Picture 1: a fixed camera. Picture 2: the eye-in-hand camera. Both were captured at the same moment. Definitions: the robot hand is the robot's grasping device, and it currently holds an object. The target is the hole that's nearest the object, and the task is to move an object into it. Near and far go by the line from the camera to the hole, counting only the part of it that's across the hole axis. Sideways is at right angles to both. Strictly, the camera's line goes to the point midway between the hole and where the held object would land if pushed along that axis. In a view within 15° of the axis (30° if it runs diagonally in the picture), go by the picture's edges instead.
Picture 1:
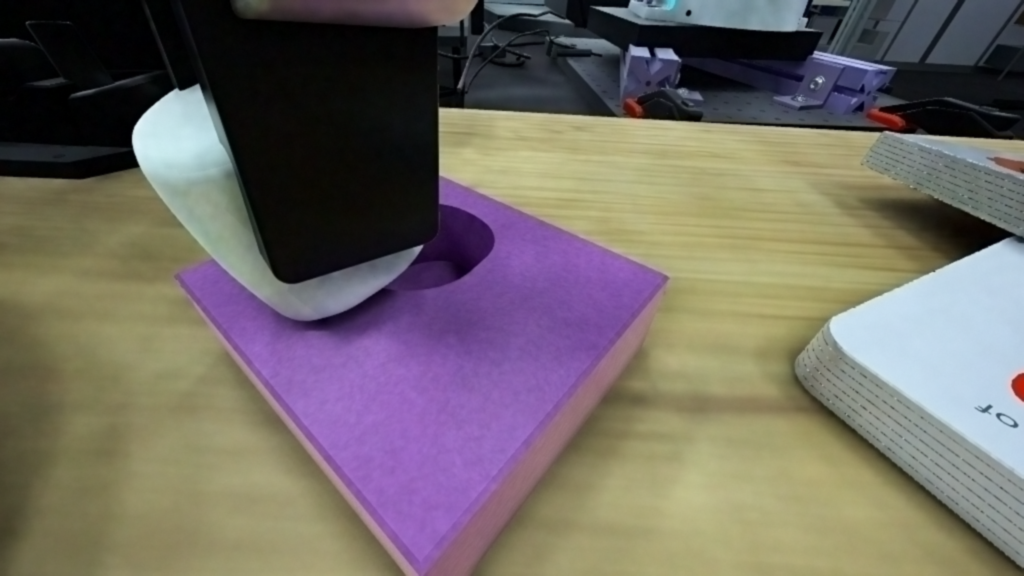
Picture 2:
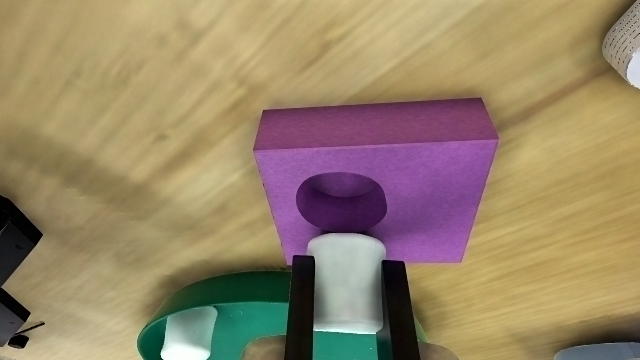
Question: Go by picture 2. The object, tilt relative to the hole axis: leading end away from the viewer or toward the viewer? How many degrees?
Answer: toward, 17°
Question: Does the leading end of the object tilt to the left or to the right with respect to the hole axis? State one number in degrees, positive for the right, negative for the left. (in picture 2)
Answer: 1
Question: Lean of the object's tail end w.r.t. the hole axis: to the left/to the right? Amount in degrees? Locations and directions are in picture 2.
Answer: left, 1°
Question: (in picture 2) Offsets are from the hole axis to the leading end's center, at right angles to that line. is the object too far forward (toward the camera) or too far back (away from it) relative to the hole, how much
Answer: too far back, 16 mm
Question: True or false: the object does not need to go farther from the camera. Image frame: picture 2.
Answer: True
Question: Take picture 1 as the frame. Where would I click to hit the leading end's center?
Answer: [353, 258]
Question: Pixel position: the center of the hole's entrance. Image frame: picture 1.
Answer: [420, 240]
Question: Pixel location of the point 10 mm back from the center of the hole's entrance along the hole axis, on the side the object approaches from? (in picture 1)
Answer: [414, 197]
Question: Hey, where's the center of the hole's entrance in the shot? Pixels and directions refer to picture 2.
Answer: [340, 205]
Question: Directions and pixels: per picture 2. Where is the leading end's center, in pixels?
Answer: [346, 242]
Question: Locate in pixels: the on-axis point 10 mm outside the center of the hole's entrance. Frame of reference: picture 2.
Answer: [340, 229]
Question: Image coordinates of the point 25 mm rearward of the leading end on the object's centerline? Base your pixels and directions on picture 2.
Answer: [344, 317]
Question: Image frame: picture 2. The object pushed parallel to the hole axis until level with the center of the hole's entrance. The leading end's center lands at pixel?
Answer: [346, 233]
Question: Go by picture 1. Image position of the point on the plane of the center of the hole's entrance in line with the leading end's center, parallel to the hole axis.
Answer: [358, 276]
